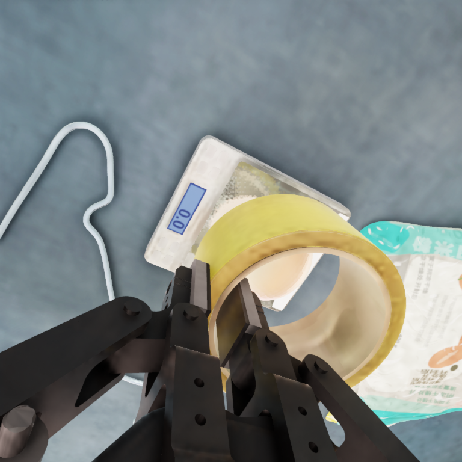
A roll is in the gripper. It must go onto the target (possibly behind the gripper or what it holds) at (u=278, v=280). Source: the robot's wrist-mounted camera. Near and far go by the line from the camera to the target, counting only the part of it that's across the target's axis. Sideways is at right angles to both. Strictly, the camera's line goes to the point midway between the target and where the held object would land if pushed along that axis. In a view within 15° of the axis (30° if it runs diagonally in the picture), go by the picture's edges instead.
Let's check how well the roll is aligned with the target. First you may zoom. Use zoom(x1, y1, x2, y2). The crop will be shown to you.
zoom(140, 140, 390, 390)
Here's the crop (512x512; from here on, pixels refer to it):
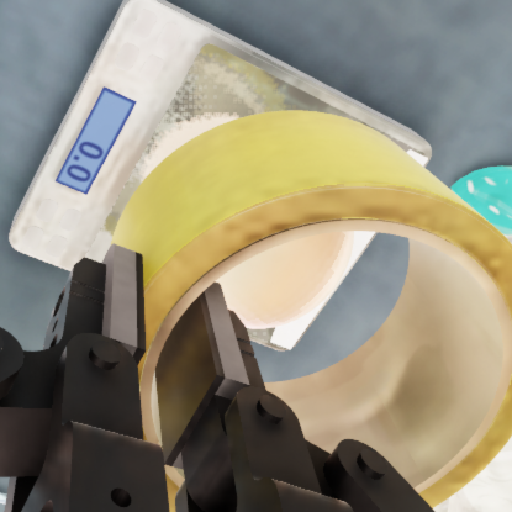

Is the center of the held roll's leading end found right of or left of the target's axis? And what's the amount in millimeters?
0 mm

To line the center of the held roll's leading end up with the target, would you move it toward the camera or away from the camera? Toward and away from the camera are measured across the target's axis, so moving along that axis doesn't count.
away

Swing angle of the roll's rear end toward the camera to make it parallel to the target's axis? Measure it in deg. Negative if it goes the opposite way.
-1

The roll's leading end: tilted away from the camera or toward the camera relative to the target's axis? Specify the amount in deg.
away, 1°
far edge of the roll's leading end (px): [330, 393]
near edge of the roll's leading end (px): [213, 126]
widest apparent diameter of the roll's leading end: 343 px
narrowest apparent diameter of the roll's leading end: 290 px
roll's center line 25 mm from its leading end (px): [299, 321]
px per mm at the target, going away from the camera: 2.7
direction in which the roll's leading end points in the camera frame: [-0.10, -0.39, 0.92]
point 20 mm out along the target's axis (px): [301, 327]

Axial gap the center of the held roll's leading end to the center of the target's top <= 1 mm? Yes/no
yes
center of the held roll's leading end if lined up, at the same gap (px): [285, 289]
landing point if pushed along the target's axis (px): [277, 271]
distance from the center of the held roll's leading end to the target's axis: 6 mm
